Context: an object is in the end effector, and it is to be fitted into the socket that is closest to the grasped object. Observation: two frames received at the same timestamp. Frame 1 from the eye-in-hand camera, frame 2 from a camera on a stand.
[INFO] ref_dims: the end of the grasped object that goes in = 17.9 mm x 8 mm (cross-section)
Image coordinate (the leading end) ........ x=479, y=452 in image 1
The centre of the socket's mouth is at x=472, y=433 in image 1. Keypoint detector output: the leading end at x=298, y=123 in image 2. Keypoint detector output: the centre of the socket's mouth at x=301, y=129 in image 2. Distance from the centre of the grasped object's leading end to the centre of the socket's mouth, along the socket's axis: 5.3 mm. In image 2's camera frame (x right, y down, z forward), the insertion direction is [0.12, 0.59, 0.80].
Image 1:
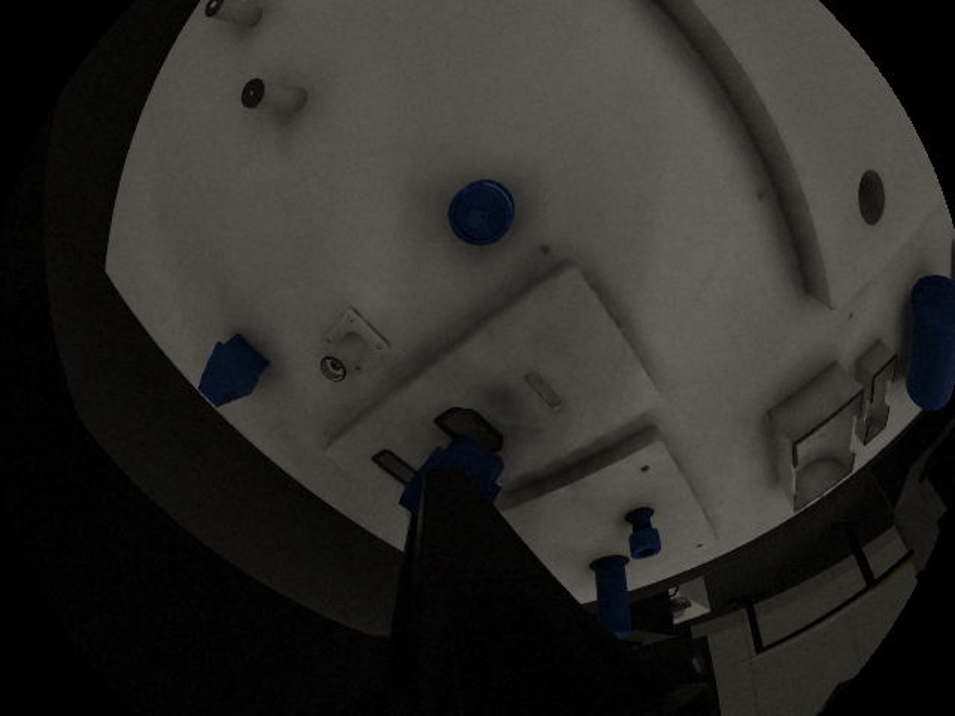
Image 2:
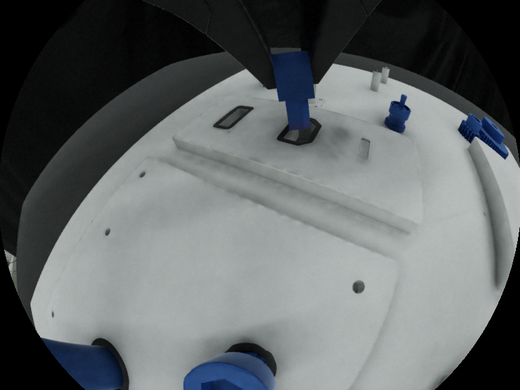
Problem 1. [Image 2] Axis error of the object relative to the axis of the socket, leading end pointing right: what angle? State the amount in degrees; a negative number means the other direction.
+7
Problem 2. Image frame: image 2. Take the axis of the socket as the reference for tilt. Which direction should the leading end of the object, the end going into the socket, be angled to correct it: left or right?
left
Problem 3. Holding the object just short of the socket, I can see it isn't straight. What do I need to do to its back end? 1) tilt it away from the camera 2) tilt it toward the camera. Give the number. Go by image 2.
2
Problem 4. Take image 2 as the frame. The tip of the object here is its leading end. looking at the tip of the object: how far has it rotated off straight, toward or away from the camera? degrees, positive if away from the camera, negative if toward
-17°
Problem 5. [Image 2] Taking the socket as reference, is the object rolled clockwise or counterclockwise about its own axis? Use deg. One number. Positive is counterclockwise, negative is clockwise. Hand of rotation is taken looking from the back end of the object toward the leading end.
+24
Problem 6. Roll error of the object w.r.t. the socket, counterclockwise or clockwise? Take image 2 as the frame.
counterclockwise
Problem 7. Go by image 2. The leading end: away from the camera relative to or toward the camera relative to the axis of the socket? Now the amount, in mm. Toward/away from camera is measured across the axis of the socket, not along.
toward, 4 mm
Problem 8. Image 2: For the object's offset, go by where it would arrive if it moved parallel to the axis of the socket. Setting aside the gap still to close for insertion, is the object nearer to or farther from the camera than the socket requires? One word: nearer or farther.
nearer
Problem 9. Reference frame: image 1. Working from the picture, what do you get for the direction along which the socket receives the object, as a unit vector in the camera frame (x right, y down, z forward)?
[0.12, -0.52, 0.85]
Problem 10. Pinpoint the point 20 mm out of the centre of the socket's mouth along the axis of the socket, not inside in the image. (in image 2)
x=302, y=86
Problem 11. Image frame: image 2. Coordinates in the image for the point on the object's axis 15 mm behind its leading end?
x=293, y=86
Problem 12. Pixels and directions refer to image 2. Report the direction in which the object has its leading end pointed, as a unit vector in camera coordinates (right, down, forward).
[0.19, 0.80, 0.57]
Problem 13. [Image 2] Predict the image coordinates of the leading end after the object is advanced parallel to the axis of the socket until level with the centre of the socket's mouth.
x=298, y=134
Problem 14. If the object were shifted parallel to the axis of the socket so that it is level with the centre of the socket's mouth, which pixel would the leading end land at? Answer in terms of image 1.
x=481, y=440
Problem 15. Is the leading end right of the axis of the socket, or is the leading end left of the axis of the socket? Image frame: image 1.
right
